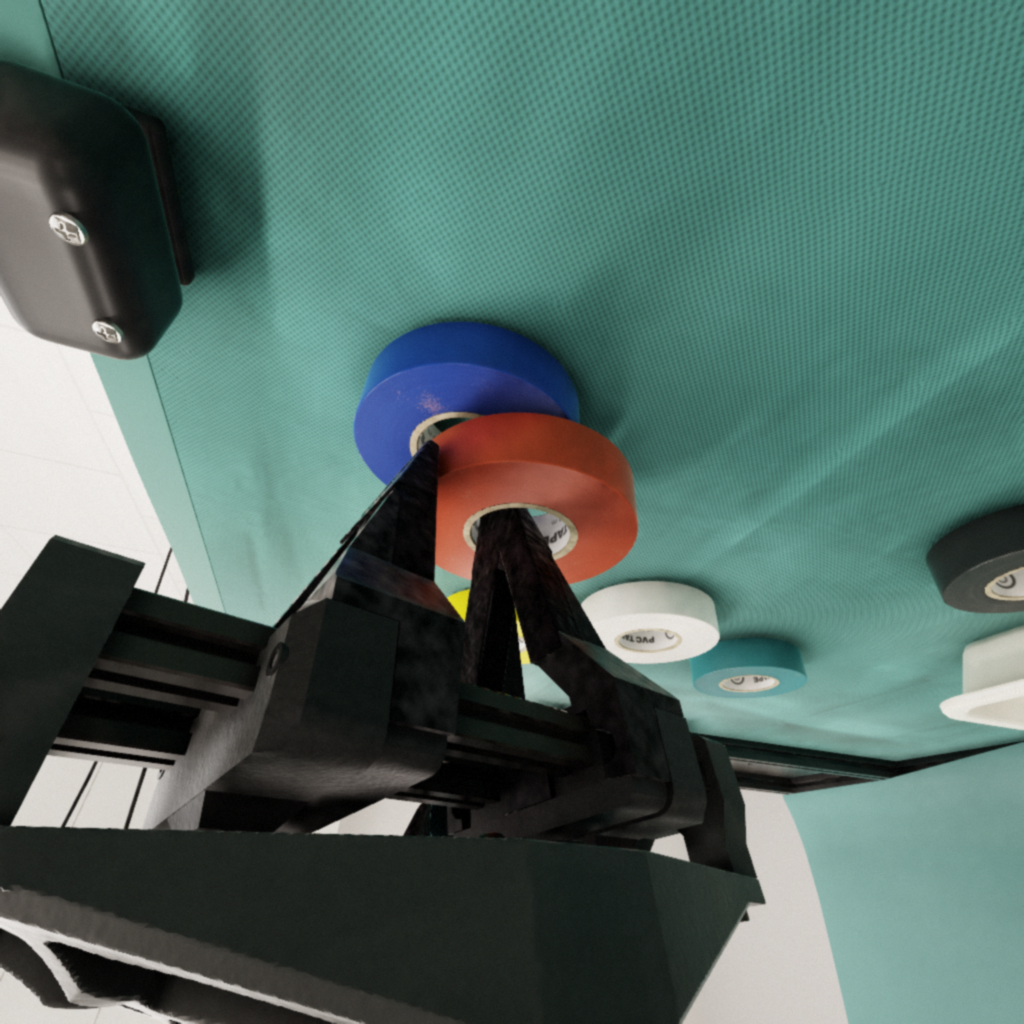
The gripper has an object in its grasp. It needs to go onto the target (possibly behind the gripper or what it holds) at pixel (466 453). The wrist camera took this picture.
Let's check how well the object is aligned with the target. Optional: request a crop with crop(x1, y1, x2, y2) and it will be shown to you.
crop(140, 110, 690, 660)
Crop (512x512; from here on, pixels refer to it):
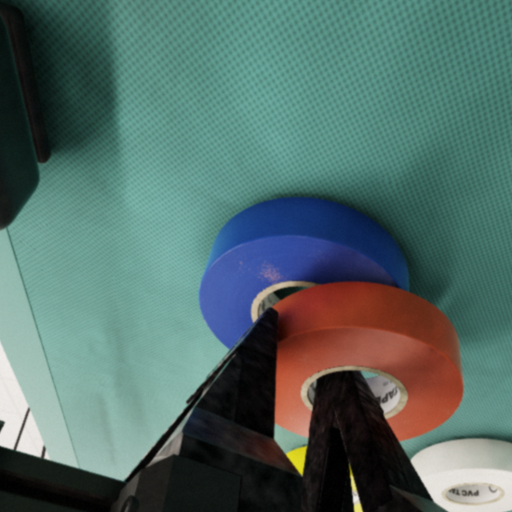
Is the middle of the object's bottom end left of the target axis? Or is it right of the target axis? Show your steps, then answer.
Leading end at [356, 354], target at [304, 320]
Gap along the axis ≈ 2.4 mm
Pushed straight on, it lands at [356, 349]
Its miss has a component of 54.6 px right
Scale that way ≈ 2.76 px/mm
Offset = 54.6 / 2.76 = 19.8 mm
So: right
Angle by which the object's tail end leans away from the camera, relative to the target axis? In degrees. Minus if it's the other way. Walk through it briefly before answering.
Leading end at [356, 354]
10 mm back along its center line: [354, 376]
If it were straight, that would be at [354, 376]
The difference has a component of 0.1 px toward the camera
At about 1.58 px/mm, that's 0.1 / 1.58 = 0.1 mm
Its tail end leans asin(0.1 / 10) = 1° that way, so its leading end points away from the camera
So: -1
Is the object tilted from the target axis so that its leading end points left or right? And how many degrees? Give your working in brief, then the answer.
Leading end at [356, 354]
10 mm back along its center line: [354, 376]
If it were straight, that would be at [354, 376]
The difference has a component of 0.3 px right
At about 2.77 px/mm, that's 0.3 / 2.77 = 0.1 mm
Its tail end leans asin(0.1 / 10) = 1° that way, so its leading end points left
So: left, 1 deg
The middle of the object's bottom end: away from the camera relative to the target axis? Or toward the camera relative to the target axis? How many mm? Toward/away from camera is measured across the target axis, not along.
away, 13.5 mm
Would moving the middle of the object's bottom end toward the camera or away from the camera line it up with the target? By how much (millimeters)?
toward, 13.5 mm
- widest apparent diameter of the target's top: 213 px
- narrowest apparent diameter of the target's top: 141 px
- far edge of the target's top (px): [302, 378]
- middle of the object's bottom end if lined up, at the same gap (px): [303, 325]
